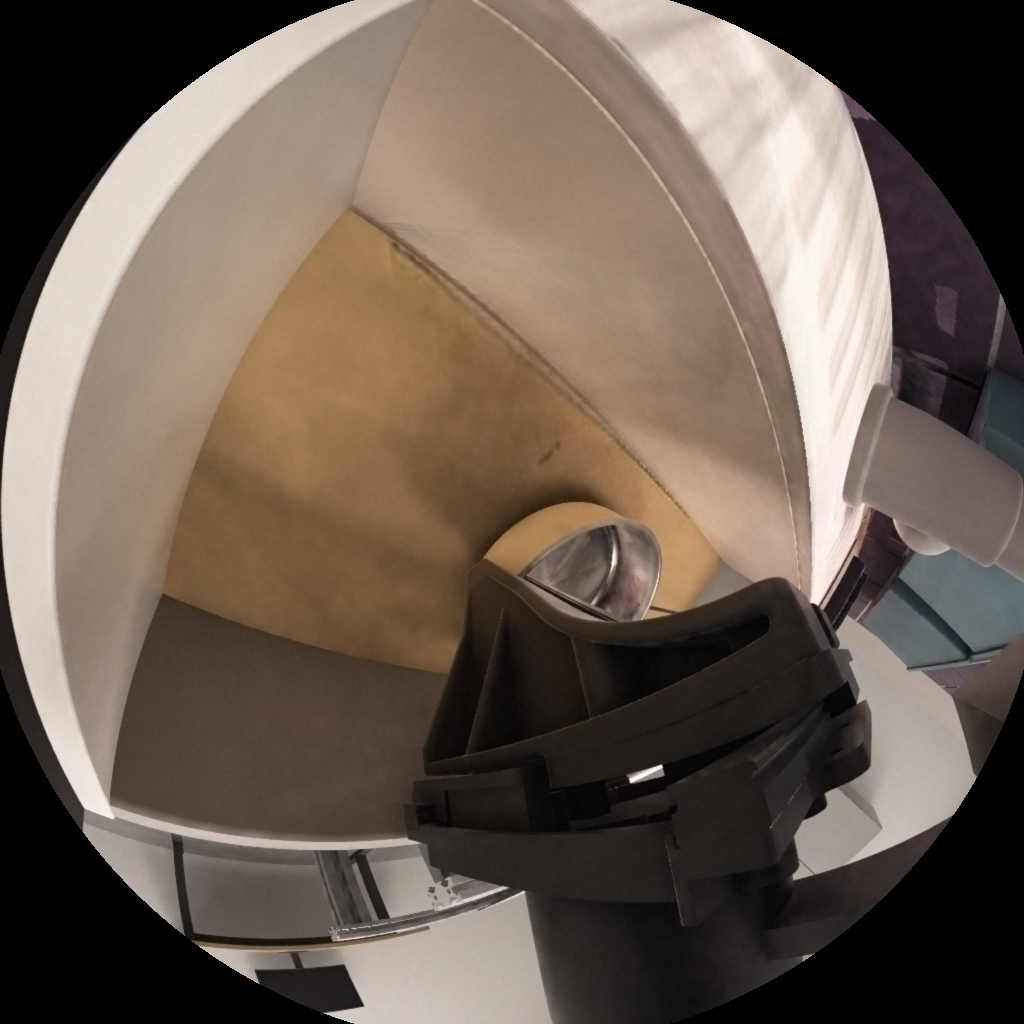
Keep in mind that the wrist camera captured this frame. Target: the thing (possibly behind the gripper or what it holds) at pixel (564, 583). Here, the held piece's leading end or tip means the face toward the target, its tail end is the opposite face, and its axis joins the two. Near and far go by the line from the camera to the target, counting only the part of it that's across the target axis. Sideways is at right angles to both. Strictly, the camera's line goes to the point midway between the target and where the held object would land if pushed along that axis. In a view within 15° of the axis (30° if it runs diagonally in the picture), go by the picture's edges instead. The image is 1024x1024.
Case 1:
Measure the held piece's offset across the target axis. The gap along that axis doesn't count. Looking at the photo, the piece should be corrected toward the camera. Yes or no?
No

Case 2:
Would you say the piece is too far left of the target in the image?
Yes

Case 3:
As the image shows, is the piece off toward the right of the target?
No

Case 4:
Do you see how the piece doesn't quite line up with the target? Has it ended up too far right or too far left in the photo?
It's ended up too far left.
